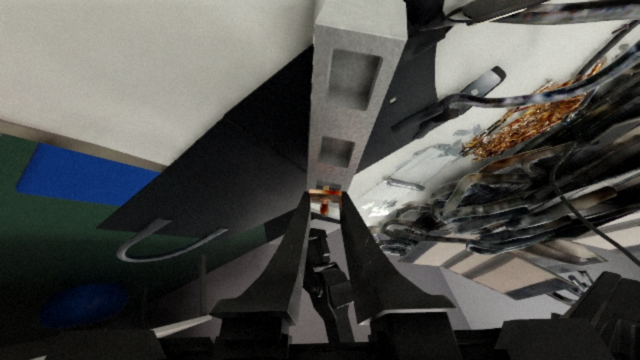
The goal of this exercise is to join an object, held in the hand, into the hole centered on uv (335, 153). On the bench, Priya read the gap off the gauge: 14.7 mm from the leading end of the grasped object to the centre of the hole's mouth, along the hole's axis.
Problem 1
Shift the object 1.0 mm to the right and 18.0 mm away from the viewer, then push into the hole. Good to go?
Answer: Not yet. That move goes the wrong way. Tilt the object's rear end 8° to the left and 15° toward the viewer, pivoting on its leading end. Roll it 6° clockwise, as seen from its rear end. Move the object 1.0 mm to the right and 18.0 mm toward the viewer. Then push it straight in.
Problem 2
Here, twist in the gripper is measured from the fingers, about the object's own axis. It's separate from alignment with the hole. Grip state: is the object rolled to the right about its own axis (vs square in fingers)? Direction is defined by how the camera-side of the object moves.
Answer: No
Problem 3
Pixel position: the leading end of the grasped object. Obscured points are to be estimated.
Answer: x=326, y=186
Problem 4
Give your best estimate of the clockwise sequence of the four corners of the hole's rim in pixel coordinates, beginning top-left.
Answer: x=320, y=134, x=356, y=142, x=347, y=168, x=317, y=162
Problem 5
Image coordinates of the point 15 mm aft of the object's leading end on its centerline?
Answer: x=324, y=209
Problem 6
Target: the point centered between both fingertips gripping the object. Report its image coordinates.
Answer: x=323, y=195
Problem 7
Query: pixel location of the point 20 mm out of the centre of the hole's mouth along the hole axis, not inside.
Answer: x=329, y=179
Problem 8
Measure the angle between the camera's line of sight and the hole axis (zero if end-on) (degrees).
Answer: 50°
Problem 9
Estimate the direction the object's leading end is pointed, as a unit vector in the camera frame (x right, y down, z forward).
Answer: [0.08, -0.95, 0.30]
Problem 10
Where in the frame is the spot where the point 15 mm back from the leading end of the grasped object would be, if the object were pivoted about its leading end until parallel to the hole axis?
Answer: x=321, y=206
